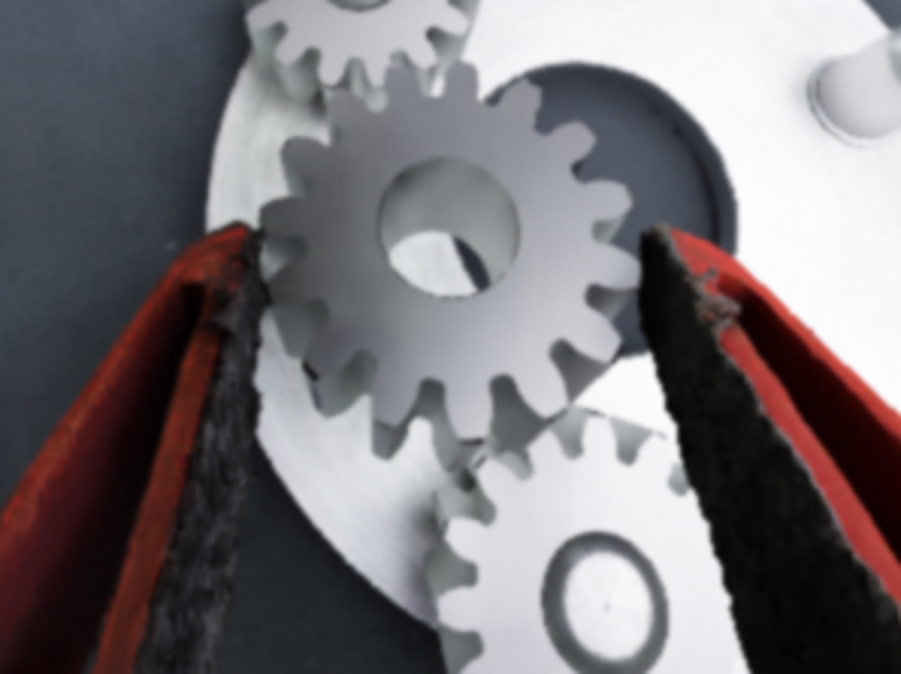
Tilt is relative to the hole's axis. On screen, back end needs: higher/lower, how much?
Lower, 13°
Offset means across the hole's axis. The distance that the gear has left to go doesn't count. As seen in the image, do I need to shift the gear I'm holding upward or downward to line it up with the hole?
upward
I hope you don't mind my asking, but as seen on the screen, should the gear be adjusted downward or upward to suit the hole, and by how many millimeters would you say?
Upward, 16 mm
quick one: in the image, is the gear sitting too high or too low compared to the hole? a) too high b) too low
b
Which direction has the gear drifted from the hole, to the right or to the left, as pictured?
It has drifted to the left.
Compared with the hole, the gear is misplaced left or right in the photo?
Left
